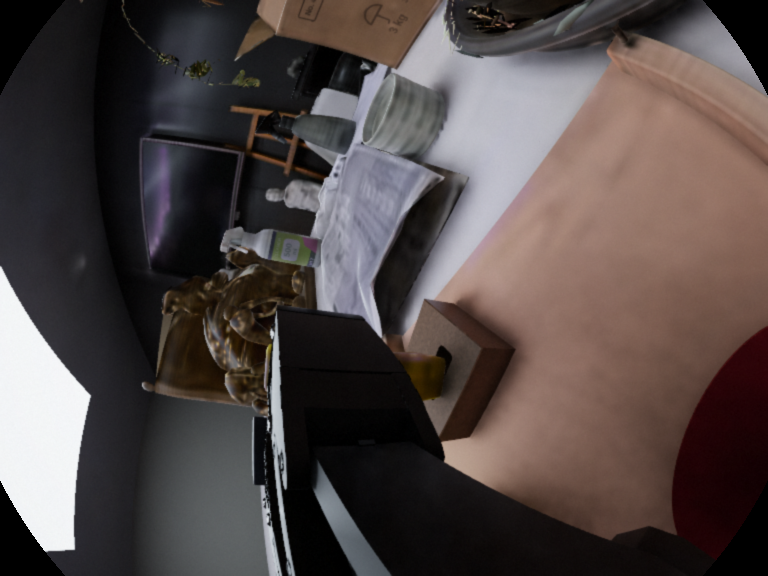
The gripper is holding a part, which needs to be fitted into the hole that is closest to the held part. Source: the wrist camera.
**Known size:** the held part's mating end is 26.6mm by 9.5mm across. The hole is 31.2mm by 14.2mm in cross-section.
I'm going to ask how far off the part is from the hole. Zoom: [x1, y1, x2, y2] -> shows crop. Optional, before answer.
[400, 320, 510, 430]
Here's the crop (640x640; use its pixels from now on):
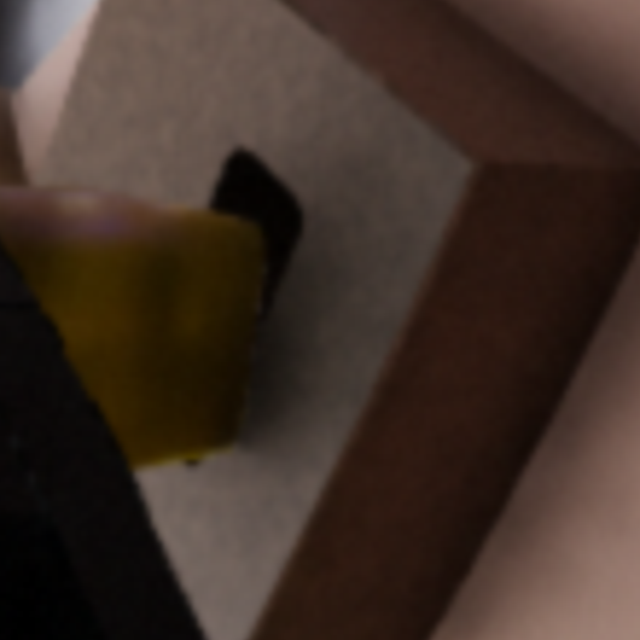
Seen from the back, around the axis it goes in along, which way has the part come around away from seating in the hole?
Counterclockwise
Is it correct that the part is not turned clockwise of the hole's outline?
Yes
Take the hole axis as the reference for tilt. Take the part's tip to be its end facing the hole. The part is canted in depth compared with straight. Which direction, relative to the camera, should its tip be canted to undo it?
Away from the camera
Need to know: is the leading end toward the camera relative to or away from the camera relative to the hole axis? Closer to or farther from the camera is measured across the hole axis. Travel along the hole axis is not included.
toward
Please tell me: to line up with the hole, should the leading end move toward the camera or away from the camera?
away
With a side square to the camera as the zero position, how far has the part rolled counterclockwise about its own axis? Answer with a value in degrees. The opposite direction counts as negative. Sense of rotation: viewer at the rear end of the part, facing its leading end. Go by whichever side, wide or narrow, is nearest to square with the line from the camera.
-13
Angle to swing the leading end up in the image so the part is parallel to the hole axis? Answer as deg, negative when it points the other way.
0
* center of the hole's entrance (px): [215, 309]
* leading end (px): [237, 334]
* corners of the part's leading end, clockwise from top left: [227, 211], [277, 226], [245, 459], [197, 434]
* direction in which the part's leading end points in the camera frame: [0.93, 0.13, 0.35]
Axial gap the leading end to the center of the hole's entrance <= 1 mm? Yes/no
yes
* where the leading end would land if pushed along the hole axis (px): [243, 334]
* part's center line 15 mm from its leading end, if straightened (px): [102, 333]
